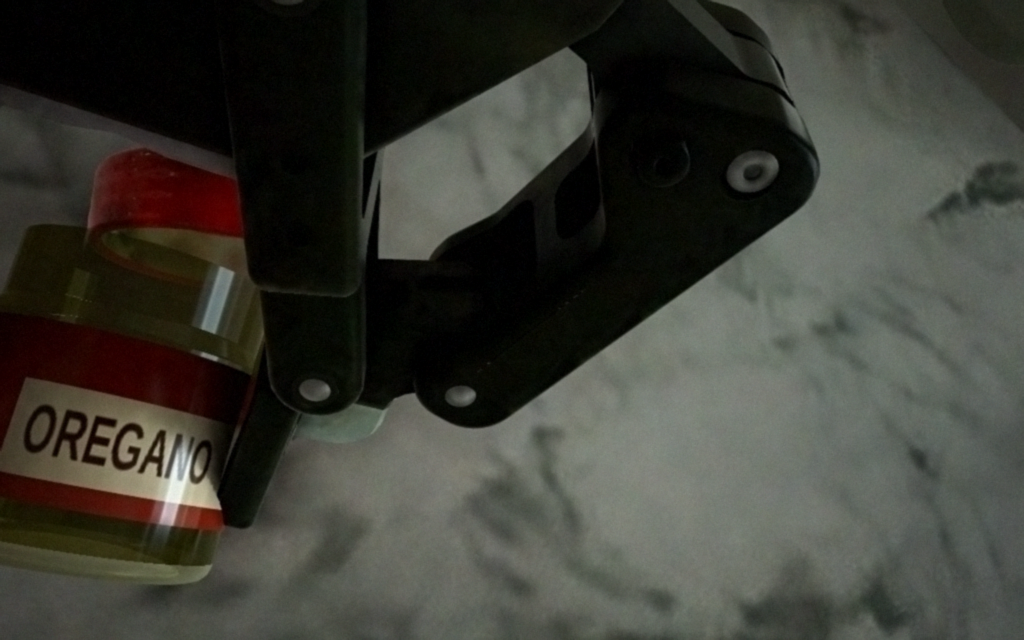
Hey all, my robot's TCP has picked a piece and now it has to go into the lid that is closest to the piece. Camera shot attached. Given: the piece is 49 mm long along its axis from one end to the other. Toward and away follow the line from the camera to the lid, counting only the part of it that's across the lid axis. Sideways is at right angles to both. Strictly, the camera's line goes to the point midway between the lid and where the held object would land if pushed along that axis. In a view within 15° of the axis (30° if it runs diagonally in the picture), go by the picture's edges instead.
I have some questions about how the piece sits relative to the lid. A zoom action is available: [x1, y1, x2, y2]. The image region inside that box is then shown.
[0, 60, 570, 630]
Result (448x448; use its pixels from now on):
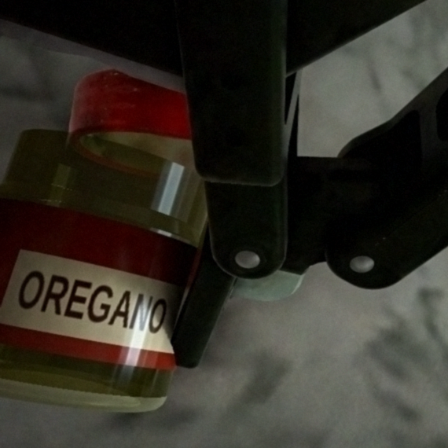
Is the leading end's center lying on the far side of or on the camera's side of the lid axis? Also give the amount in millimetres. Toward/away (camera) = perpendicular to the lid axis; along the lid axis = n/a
Camera's side, 1.2 mm
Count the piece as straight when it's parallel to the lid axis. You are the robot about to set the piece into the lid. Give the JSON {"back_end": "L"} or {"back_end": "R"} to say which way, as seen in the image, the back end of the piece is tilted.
{"back_end": "L"}
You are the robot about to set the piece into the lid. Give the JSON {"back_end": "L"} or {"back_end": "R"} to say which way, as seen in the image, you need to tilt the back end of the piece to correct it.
{"back_end": "R"}
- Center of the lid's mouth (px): (173, 160)
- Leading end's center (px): (120, 165)
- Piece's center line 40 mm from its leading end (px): (63, 350)
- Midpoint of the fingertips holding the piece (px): (78, 309)
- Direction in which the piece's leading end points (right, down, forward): [0.18, -0.95, 0.25]
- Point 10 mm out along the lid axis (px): (166, 203)
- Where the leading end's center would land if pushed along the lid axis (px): (123, 151)
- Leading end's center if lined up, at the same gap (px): (171, 174)
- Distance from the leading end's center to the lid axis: 10.6 mm
